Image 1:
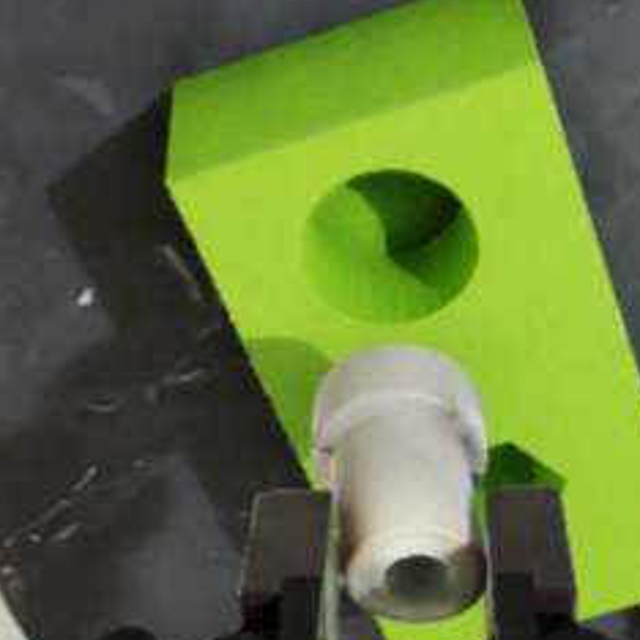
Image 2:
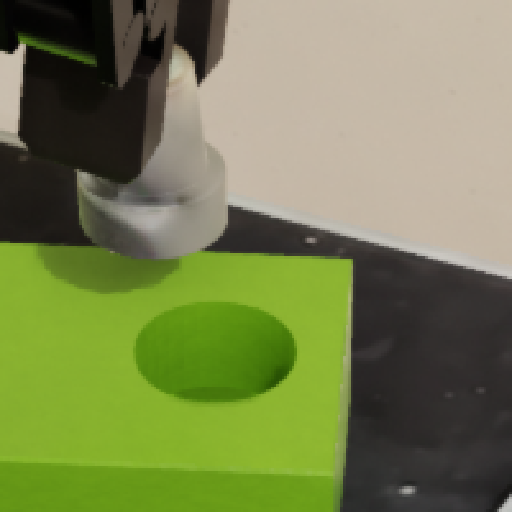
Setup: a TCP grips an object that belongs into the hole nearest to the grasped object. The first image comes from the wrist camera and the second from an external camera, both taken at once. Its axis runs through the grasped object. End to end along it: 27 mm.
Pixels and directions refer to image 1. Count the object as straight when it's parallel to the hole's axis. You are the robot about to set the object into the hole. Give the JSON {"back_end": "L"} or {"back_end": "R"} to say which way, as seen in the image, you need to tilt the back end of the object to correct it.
{"back_end": "R"}
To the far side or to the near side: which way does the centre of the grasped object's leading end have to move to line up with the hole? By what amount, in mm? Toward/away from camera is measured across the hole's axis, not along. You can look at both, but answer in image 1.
near side, 9.2 mm
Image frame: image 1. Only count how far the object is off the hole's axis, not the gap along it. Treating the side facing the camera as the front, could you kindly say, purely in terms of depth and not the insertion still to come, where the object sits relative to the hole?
Behind it
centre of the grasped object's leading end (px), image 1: [398, 410]
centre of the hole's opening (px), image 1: [389, 249]
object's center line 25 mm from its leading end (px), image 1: [396, 560]
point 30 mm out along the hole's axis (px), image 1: [405, 396]
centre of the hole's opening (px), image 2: [215, 351]
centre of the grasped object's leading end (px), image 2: [153, 220]
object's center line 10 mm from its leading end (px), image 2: [153, 160]
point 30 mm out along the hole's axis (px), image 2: [214, 184]
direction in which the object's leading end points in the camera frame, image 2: [-0.05, 0.80, 0.60]
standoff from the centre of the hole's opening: 20.8 mm
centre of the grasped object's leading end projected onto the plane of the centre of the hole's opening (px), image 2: [155, 334]
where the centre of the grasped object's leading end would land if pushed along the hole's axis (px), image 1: [387, 310]
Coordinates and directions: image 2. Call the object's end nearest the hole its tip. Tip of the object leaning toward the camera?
Yes
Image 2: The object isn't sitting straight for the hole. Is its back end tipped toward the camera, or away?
Away
